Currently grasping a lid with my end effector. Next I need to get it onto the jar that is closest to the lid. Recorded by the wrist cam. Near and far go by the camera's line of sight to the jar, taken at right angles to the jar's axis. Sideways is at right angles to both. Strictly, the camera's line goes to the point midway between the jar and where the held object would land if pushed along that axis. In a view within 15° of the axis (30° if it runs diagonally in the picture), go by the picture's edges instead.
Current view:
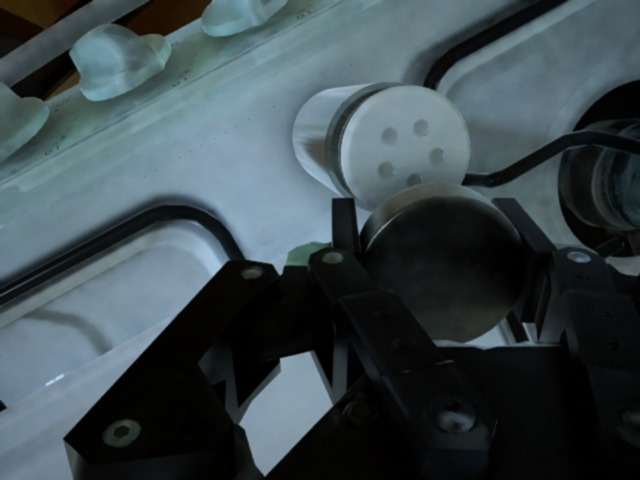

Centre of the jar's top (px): (409, 155)
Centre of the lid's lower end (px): (431, 256)
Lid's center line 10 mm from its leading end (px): (439, 270)
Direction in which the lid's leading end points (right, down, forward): [-0.01, -0.36, 0.93]
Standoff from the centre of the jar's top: 13.9 mm
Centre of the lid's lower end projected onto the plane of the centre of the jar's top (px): (414, 244)
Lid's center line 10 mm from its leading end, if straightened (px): (446, 266)

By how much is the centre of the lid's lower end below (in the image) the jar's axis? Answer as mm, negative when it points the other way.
23.2

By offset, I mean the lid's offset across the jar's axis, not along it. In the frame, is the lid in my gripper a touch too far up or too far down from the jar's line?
down

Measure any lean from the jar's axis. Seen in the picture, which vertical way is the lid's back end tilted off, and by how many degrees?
Down, 11°

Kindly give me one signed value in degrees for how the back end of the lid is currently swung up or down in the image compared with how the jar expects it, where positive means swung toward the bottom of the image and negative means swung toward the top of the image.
+11°

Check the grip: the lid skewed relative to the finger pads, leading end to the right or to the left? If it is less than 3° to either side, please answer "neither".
neither

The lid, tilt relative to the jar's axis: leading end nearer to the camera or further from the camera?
Further

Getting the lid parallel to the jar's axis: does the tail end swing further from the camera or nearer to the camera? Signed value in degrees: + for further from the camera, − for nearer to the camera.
6

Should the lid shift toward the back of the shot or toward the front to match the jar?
Toward the front

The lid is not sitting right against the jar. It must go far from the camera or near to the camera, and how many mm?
Near to the camera, by 14.3 mm.
